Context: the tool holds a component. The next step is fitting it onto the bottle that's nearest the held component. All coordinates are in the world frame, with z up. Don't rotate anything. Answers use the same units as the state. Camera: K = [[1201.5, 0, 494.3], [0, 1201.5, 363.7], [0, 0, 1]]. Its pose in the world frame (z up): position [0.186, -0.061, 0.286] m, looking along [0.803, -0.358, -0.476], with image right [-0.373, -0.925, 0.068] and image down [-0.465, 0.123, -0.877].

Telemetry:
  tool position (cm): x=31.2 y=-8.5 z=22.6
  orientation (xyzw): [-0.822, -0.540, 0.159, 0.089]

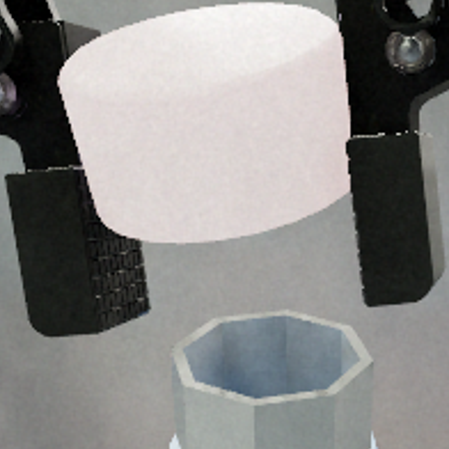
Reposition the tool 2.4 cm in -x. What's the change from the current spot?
x=-2.4 y=0.0 z=0.0
